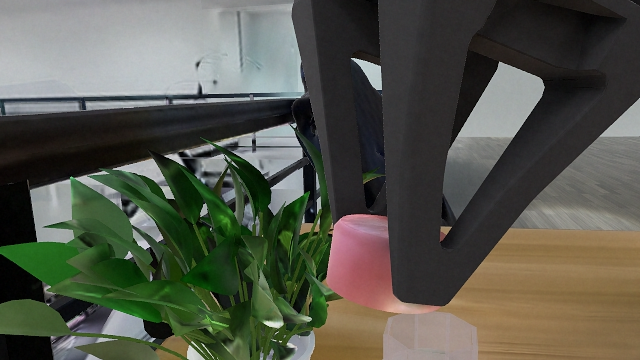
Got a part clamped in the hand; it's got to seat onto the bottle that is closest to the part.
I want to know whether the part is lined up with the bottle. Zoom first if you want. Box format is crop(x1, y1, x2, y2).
crop(180, 70, 470, 360)
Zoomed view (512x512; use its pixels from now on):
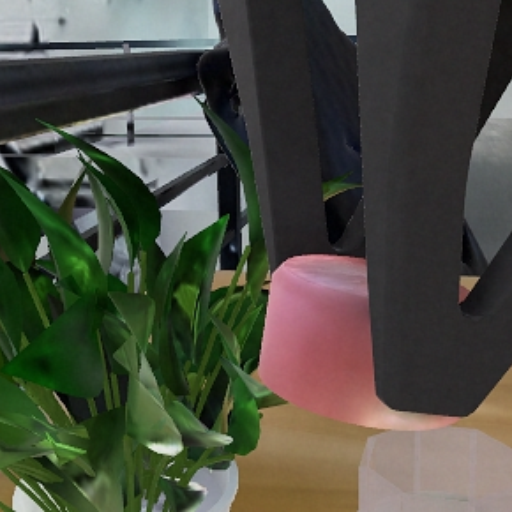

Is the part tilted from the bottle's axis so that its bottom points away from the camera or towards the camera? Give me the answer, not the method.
Towards

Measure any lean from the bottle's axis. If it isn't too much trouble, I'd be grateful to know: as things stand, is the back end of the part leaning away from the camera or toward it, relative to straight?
Away

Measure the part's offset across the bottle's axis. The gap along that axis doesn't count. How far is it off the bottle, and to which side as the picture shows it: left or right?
12.8 mm to the left

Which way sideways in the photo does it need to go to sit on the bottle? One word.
right

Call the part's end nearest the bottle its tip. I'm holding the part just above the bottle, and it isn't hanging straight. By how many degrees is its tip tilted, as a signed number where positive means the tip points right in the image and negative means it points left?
-9.0°

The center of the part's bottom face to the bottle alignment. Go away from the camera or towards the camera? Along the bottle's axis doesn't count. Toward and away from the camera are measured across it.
Away

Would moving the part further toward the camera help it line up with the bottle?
No
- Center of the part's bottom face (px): (360, 385)
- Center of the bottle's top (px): (441, 460)
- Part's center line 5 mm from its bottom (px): (365, 354)
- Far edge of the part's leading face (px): (364, 354)
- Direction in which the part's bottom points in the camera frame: [-0.15, 0.98, 0.13]
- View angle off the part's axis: 71.2°
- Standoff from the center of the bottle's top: 14.2 mm
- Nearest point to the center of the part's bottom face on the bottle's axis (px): (443, 377)
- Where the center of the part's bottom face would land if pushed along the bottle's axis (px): (359, 469)
